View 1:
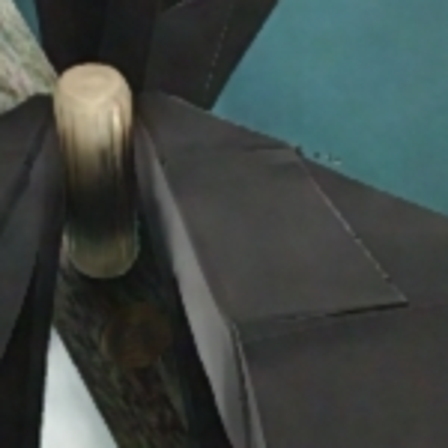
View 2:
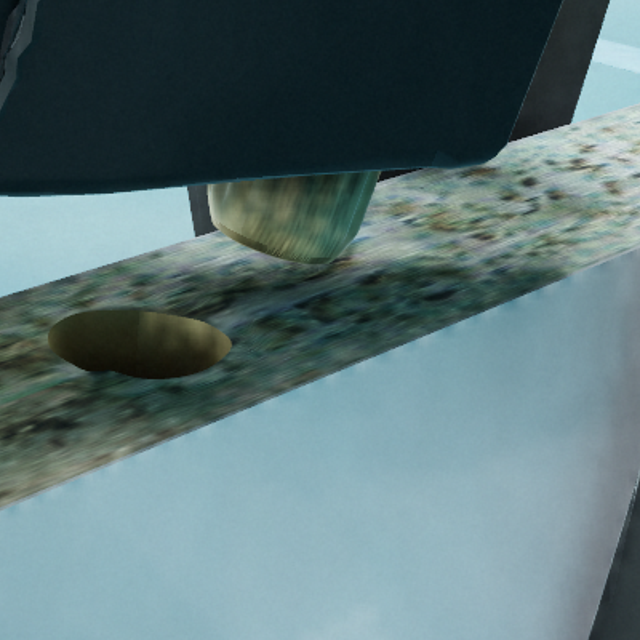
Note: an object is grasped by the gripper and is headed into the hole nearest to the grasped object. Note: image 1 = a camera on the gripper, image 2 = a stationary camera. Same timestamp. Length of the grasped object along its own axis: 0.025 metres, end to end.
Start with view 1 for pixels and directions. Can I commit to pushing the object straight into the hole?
Not yet. Tilt the object's top 14° nearer to the camera, pivoting on its leading end. Shift the object 3.2 mm to the right and 7.9 mm nearer to the camera. Then guide it straight in.
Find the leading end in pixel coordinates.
(104, 261)
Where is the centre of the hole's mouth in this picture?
(136, 334)
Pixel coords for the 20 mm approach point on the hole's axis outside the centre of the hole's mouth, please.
(132, 227)
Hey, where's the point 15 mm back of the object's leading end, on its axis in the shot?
(96, 154)
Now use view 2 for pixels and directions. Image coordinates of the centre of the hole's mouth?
(140, 342)
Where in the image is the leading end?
(271, 244)
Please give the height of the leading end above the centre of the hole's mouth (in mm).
2.9 mm
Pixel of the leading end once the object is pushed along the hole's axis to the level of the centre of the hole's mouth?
(265, 300)
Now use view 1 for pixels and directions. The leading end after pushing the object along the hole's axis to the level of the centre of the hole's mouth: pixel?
(105, 276)
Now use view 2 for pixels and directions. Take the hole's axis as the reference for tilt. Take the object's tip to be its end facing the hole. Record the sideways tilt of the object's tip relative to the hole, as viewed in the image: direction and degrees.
Left, 13°
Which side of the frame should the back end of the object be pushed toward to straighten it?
Left
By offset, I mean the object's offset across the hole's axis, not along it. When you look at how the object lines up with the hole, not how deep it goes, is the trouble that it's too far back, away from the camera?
Yes
